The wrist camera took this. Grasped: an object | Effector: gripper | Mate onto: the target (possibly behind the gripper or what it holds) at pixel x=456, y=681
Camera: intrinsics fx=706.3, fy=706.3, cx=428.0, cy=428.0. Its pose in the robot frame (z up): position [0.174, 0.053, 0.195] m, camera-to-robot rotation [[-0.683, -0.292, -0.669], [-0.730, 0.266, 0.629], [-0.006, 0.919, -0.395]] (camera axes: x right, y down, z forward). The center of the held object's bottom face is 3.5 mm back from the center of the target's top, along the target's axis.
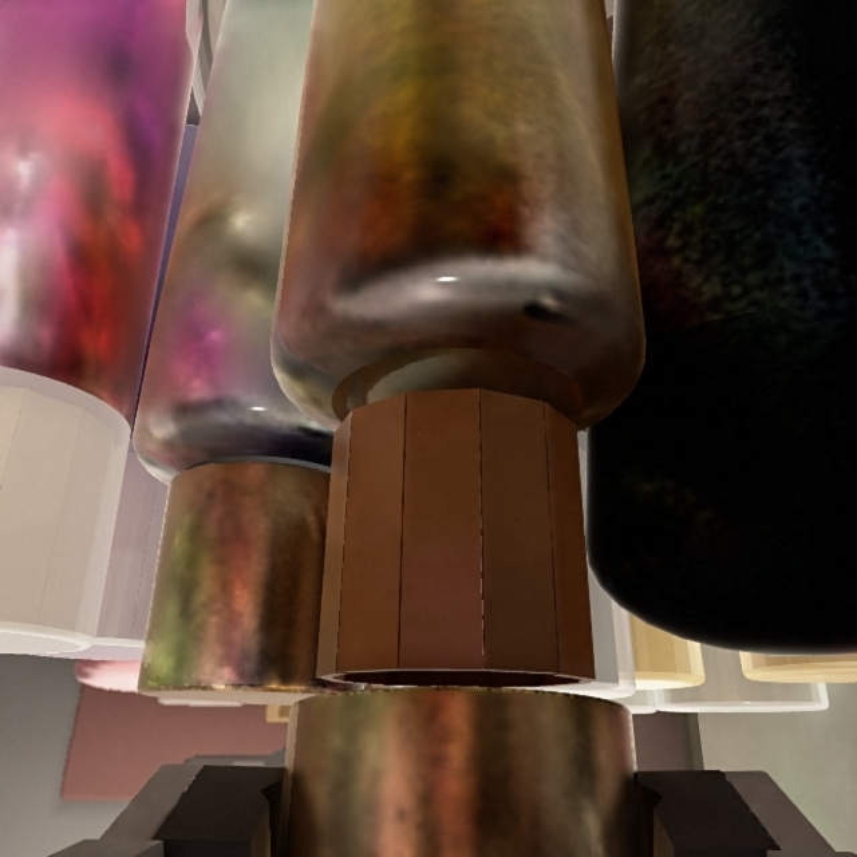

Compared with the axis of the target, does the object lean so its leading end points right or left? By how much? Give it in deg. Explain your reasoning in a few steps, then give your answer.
Leading end at (459, 711)
10 mm back along its center line: (459, 806)
If it were straight, that would be at (460, 805)
The difference has a component of 0.5 px left
At about 8.79 px/mm, that's 0.5 / 8.79 = 0.1 mm
Its rear end leans asin(0.1 / 10) = 1° that way, so its leading end points right
So: right, 1°
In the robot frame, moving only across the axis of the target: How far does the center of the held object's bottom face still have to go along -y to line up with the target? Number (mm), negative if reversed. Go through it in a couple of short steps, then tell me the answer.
Move right ≈ -0.3 mm, along [-0.65, -0.76, 0.00]
Move to the far side ≈ 1.7 mm, along [-0.76, 0.65, 0.00]
y: -0.3 × -0.76 + 1.7 × 0.65 = 1.3 mm
So: -1.3
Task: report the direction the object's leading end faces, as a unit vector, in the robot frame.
[-0.07, 0.06, -1.00]
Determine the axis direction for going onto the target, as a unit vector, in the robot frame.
[0.00, 0.00, -1.00]
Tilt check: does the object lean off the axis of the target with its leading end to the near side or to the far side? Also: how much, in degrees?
far side, 5°
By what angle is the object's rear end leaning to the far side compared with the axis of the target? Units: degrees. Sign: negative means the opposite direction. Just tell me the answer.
-5
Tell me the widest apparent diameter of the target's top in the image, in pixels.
276 px
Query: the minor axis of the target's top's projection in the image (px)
19 px
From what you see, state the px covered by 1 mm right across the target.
8.0
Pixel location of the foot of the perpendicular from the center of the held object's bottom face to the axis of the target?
(456, 712)
